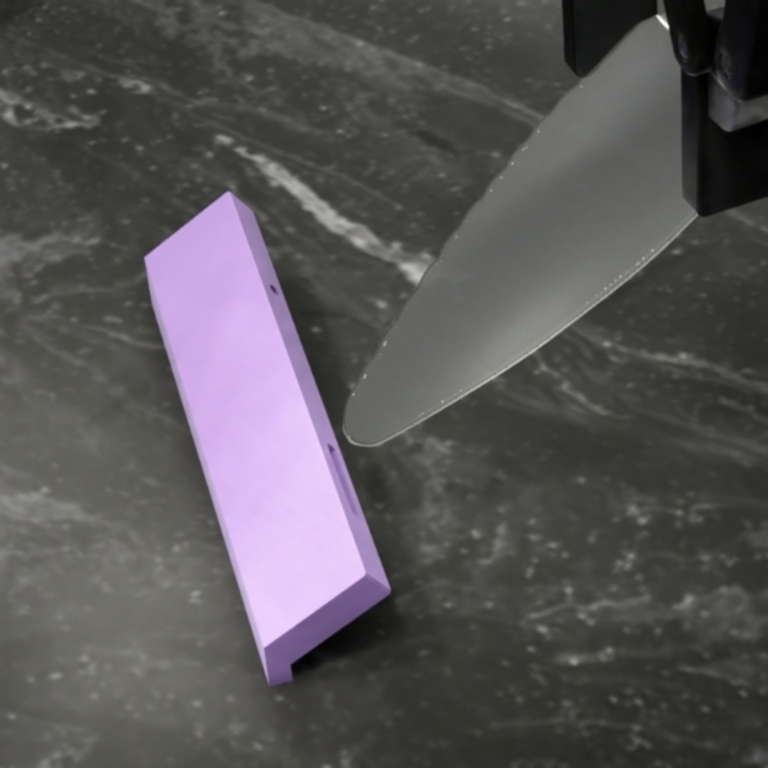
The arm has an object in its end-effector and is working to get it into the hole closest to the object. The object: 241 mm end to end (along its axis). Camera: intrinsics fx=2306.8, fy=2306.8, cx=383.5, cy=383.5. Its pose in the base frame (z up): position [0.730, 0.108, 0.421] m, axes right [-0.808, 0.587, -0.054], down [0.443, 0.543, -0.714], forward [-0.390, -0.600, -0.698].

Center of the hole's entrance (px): (342,479)
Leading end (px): (345,435)
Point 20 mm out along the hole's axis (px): (408,431)
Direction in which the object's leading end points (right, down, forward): [-0.73, 0.66, 0.18]
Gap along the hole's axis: 0.006 m
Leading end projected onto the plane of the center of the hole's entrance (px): (325,450)

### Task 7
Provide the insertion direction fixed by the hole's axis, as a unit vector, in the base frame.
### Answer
[0.77, -0.30, -0.56]

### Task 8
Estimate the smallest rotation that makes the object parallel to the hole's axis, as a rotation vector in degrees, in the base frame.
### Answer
[-4, 1, -6]

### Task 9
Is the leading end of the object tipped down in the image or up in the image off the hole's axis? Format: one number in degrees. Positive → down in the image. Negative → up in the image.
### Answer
6

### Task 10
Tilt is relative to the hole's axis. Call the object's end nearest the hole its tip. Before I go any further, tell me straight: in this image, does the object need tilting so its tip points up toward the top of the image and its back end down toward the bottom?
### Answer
Yes

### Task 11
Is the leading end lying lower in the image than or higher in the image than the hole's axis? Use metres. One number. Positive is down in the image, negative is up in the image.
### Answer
-0.008

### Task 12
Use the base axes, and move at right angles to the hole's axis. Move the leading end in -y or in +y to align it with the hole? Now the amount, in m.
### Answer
+y, 0.008 m

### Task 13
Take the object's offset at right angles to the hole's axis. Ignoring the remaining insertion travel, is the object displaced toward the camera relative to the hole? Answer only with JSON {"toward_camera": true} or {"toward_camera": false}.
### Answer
{"toward_camera": false}

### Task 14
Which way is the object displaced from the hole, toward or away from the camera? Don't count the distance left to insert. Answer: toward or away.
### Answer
away

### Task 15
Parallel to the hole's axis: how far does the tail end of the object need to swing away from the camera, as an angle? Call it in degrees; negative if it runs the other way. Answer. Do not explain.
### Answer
-5

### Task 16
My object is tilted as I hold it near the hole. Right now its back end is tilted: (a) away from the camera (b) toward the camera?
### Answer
a
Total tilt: 8 degrees
